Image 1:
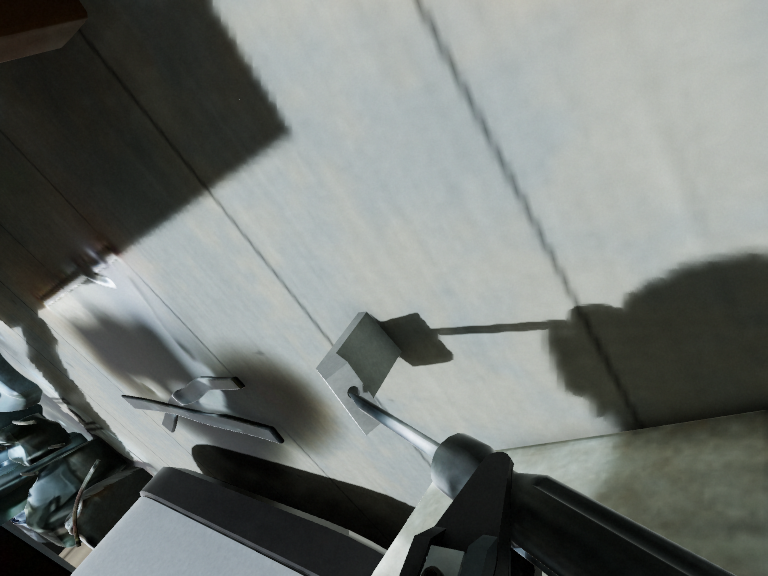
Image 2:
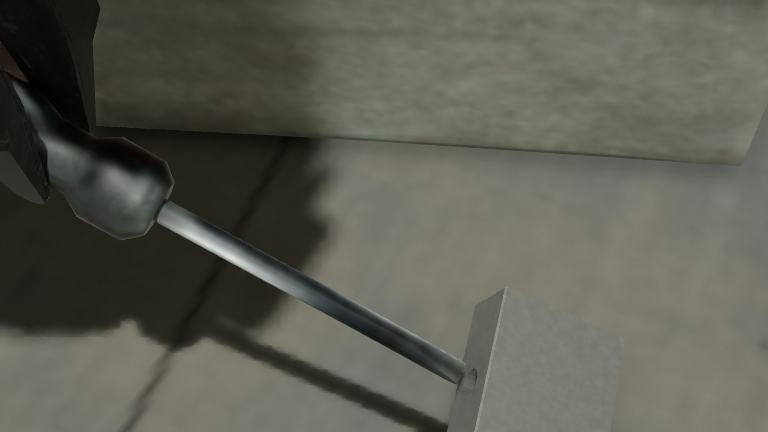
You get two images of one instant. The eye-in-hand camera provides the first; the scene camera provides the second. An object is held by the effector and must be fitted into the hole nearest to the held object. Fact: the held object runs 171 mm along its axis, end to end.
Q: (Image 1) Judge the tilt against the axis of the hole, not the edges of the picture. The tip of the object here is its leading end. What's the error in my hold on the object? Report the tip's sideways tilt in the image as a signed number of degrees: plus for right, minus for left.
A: -13.7°
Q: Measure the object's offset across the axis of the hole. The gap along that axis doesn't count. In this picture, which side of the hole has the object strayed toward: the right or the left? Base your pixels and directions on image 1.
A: It has strayed toward the left.
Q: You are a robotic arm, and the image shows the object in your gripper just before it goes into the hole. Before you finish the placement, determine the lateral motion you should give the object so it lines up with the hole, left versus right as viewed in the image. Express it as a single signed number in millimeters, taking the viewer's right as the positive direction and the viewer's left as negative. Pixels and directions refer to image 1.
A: +1.8 mm
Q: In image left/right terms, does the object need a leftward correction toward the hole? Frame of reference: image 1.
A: No
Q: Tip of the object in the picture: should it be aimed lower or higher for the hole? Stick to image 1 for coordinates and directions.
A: lower
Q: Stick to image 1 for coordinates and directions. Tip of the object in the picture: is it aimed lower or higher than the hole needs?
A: higher
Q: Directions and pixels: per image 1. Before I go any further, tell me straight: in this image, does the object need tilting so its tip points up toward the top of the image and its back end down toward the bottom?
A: No
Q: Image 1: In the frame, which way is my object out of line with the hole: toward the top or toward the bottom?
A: bottom
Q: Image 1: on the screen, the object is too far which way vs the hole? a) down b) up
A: a
